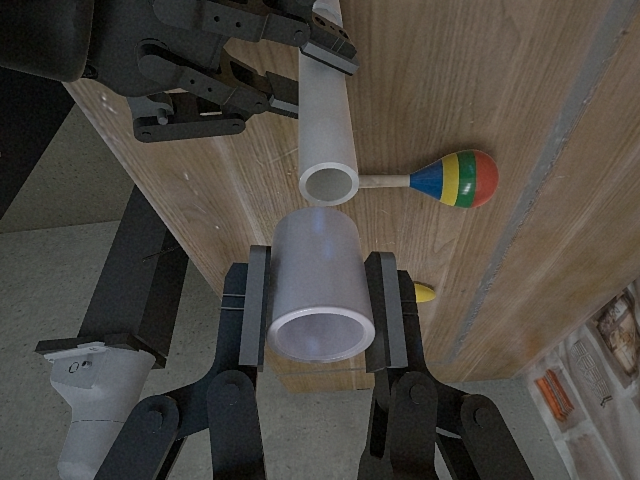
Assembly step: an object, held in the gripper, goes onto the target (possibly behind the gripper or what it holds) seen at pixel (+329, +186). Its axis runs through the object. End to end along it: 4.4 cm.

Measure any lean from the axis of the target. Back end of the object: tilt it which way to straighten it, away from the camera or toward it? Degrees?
Away from the camera, 7.9°
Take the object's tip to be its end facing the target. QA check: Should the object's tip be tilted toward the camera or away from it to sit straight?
The tip should be tilted 7.9° toward the camera.
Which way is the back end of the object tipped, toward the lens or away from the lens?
Toward the lens
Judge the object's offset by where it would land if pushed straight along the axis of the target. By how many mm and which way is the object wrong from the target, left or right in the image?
6.9 mm left
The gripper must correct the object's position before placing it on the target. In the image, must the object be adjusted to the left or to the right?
To the right
